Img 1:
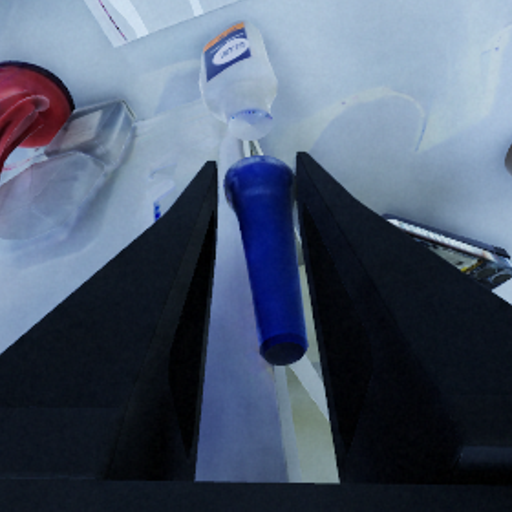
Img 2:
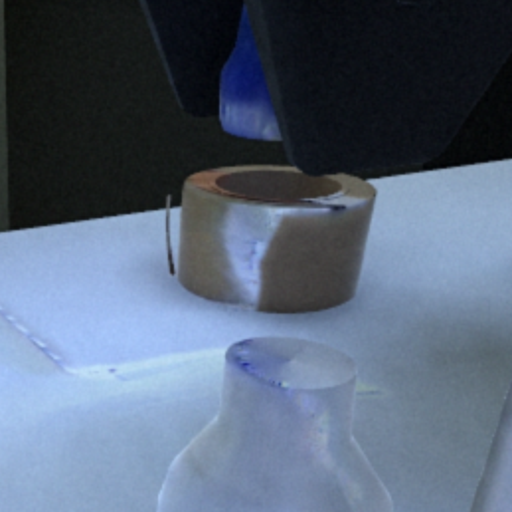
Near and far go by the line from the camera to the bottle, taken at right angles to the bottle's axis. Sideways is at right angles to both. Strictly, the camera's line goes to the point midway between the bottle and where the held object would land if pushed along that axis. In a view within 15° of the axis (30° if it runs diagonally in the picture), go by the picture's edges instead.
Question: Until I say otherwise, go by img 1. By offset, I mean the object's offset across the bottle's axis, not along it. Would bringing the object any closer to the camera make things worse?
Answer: Yes

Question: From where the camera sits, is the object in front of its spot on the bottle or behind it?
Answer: in front

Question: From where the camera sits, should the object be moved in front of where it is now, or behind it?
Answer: behind

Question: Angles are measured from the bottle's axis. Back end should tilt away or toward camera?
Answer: away
